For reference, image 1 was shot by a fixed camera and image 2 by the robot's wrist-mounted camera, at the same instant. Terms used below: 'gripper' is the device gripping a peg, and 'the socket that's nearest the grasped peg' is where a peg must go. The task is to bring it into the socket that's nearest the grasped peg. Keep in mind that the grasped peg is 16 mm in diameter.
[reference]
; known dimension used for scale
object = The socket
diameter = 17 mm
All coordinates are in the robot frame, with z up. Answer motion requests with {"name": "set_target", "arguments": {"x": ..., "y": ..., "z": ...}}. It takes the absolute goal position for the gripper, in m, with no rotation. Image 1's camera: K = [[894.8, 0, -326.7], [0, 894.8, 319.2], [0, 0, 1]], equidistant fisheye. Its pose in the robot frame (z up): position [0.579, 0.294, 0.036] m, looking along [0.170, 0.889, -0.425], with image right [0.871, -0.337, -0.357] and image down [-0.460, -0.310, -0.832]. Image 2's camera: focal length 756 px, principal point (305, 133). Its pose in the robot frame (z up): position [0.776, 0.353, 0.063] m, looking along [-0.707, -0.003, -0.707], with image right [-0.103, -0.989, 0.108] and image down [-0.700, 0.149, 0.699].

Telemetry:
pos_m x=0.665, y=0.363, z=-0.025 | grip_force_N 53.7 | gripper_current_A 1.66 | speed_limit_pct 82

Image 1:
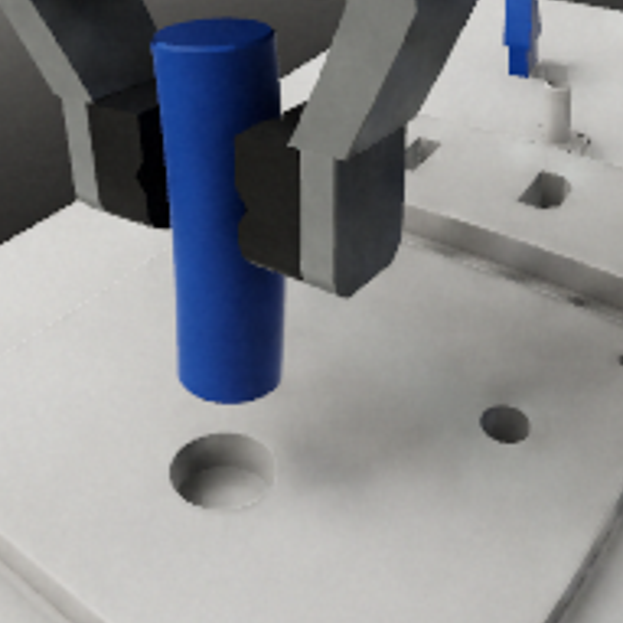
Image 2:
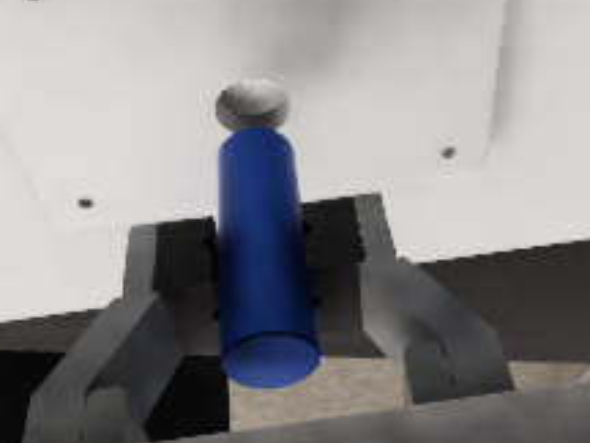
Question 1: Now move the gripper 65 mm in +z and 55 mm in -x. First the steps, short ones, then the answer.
Now at x=0.665, y=0.363, z=-0.025
Move by x=-0.055, y=0.000, z=0.065
x: 0.665 - 0.055 = 0.610
y: 0.363 + 0.000 = 0.363
z: -0.025 + 0.065 = 0.040
So: {"name": "set_target", "arguments": {"x": 0.610, "y": 0.363, "z": 0.040}}
